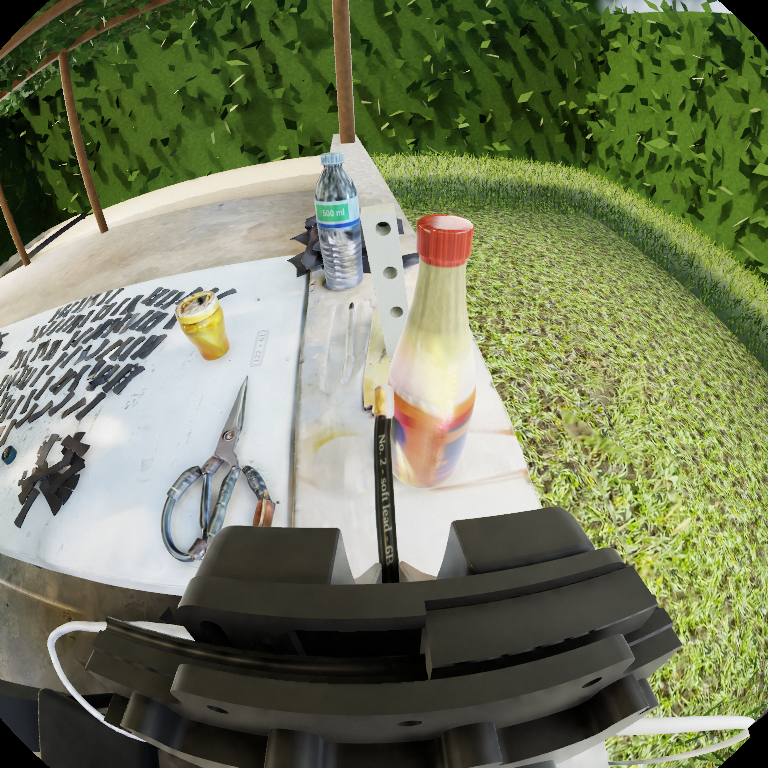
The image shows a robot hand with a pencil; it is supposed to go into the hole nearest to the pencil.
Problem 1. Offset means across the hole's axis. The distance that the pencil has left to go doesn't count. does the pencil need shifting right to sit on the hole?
yes

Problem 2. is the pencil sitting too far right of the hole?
no

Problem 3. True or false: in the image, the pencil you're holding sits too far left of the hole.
True

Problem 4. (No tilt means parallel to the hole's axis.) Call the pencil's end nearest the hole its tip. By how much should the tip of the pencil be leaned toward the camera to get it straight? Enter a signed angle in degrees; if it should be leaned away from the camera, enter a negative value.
-4°
